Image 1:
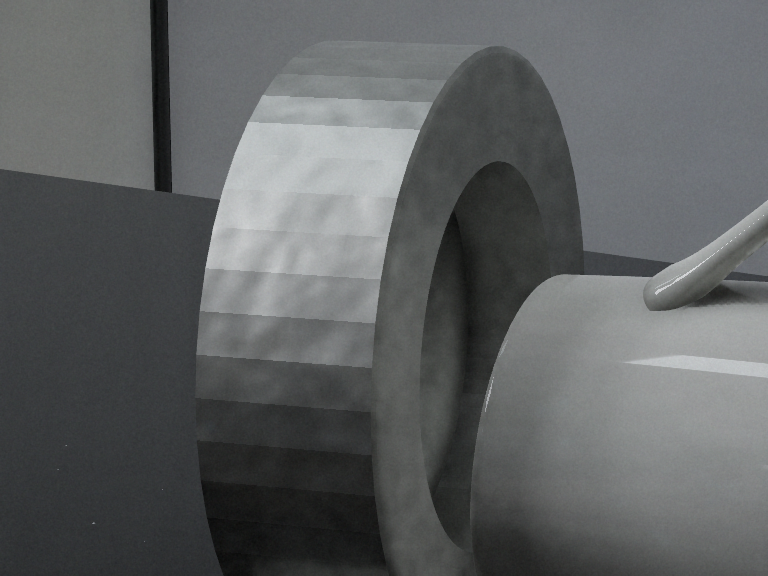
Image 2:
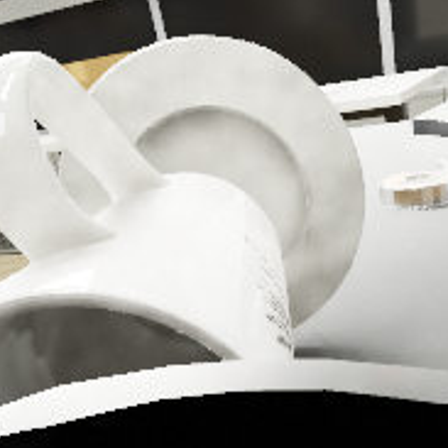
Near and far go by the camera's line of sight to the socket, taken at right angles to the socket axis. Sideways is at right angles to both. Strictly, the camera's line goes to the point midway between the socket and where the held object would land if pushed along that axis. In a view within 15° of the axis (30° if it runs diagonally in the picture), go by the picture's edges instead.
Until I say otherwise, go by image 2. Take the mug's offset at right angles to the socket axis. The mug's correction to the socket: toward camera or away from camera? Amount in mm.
Toward camera, 18.5 mm.

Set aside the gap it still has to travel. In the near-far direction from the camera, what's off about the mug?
It's too far from the camera.

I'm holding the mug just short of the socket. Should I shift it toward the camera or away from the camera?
I should shift it toward the camera.

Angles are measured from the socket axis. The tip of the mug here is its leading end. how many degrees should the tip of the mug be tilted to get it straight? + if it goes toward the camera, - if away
-4°
